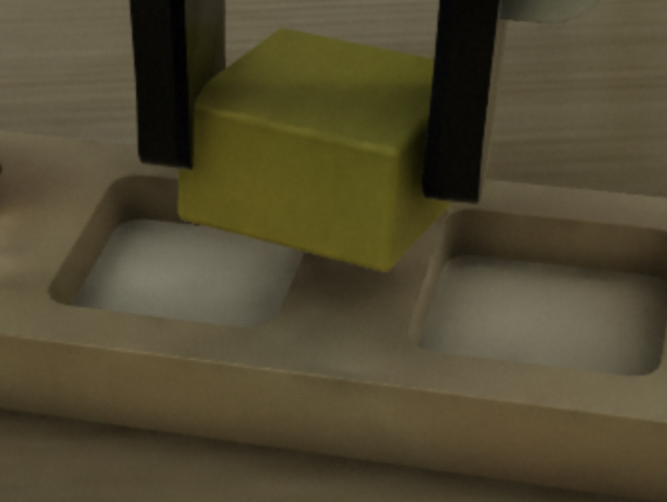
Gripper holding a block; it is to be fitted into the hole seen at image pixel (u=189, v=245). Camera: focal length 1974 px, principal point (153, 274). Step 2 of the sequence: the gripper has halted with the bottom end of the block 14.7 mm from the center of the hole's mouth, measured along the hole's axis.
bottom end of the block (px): (327, 202)
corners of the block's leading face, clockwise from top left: (174, 221), (273, 137), (474, 184), (388, 276)
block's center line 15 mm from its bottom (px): (333, 101)
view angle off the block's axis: 63°
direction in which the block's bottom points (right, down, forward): [-0.01, 0.88, 0.48]
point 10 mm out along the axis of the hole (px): (186, 186)
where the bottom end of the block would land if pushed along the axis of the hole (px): (328, 292)
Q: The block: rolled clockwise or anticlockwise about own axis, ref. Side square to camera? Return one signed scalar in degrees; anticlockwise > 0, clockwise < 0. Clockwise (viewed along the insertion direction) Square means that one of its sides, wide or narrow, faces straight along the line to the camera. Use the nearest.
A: -23
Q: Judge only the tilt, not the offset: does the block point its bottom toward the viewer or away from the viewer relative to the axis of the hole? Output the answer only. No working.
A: toward
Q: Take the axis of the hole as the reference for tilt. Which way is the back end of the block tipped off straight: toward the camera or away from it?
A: The back end is tipped away from the camera.
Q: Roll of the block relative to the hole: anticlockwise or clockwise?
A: clockwise
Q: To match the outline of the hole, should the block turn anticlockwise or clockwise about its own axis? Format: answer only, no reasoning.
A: anticlockwise
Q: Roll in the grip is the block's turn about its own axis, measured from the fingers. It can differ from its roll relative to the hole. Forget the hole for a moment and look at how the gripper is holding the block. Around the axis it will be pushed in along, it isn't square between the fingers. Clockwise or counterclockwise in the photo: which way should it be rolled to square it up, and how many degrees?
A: counterclockwise, 14 degrees
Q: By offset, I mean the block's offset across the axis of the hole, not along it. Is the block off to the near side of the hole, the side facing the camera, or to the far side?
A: near
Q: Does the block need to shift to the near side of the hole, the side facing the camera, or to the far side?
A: far
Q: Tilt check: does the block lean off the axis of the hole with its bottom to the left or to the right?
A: left
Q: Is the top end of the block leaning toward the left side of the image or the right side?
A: Right side
